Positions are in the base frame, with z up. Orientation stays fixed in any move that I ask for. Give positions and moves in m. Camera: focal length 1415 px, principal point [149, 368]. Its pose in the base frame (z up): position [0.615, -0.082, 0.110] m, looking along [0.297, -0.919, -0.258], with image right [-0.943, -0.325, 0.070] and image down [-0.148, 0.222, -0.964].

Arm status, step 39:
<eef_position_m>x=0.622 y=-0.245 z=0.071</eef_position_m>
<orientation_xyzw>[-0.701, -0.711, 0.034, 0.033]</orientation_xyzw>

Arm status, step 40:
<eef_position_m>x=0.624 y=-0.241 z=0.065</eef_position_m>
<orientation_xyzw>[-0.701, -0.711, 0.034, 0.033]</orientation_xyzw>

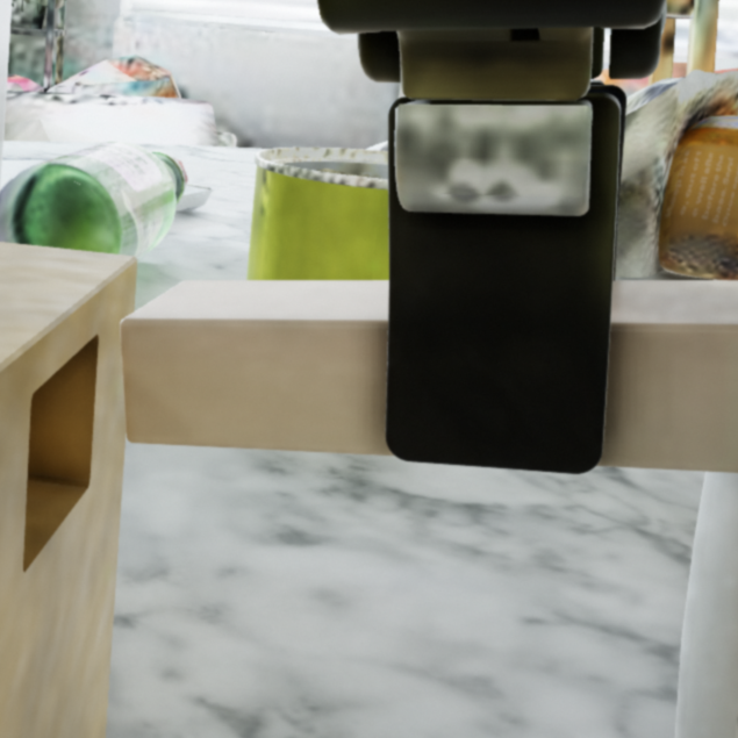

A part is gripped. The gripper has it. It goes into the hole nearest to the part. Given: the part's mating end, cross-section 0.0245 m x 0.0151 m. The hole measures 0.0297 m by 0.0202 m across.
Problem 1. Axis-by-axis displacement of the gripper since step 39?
x=0.002 y=0.004 z=-0.006

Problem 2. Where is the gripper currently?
x=0.624 y=-0.241 z=0.065

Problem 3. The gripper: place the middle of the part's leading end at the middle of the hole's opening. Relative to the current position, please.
x=0.006 y=0.013 z=-0.009
